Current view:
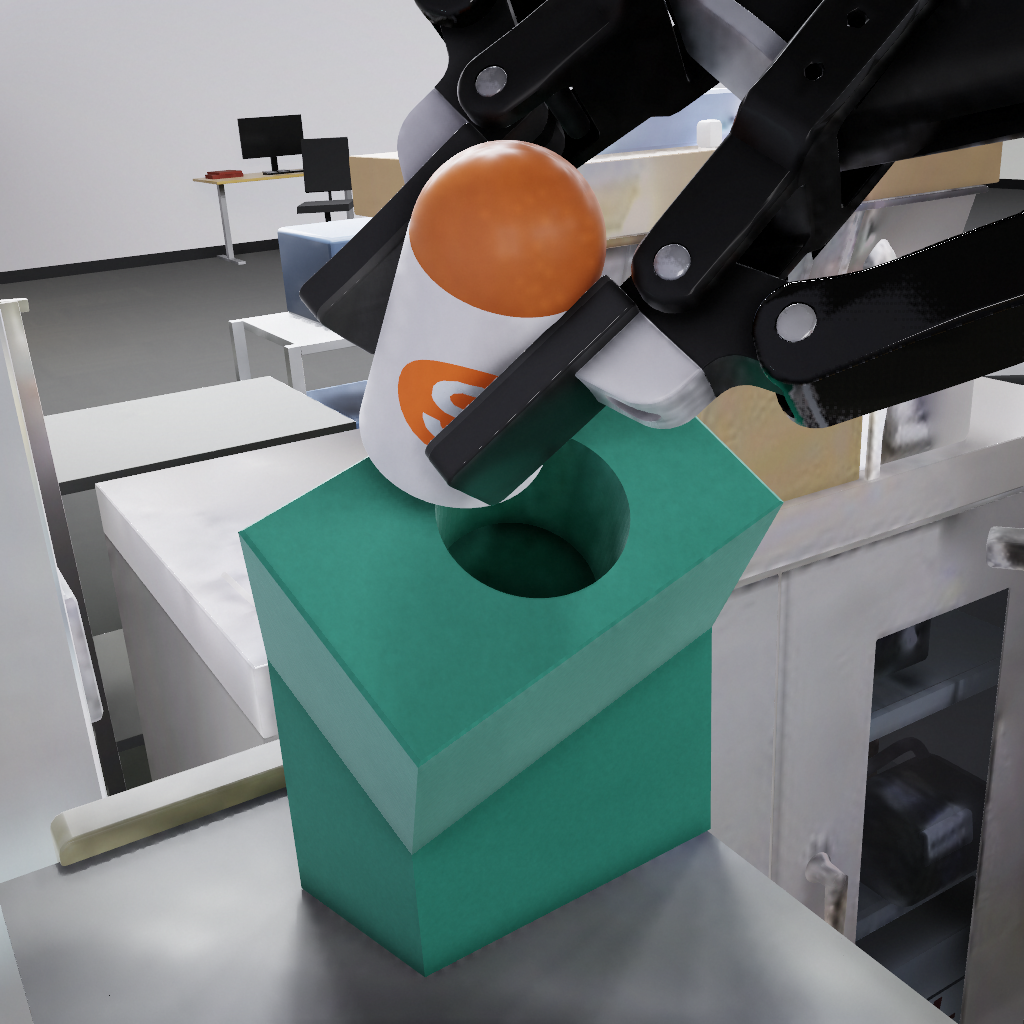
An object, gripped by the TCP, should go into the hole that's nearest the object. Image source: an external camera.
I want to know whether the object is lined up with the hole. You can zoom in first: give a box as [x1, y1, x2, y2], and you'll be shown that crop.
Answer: [90, 160, 710, 780]
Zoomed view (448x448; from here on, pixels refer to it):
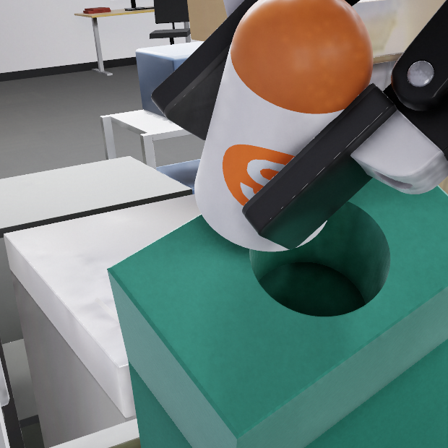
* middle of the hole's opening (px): [320, 252]
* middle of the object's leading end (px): [262, 196]
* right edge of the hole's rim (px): [390, 263]
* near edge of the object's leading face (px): [253, 251]
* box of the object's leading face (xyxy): [194, 144, 329, 253]
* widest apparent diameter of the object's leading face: 137 px
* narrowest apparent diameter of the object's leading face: 105 px
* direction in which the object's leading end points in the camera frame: [-0.22, 0.56, 0.80]
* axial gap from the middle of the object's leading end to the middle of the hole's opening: 0.5 cm
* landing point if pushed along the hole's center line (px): [261, 207]
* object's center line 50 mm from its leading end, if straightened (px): [275, 52]
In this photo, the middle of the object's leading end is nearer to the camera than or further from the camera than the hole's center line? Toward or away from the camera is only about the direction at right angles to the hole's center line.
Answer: further
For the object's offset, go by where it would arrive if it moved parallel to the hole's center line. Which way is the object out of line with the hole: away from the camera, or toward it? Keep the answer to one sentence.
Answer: It is out of line away from the camera.
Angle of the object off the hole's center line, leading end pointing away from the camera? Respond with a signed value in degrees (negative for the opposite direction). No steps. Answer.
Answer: -5
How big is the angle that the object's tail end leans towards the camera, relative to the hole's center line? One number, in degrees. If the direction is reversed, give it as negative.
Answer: -5
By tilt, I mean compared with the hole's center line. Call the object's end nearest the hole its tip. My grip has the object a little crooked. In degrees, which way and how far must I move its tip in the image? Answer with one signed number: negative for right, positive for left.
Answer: -7°
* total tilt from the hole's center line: 8°
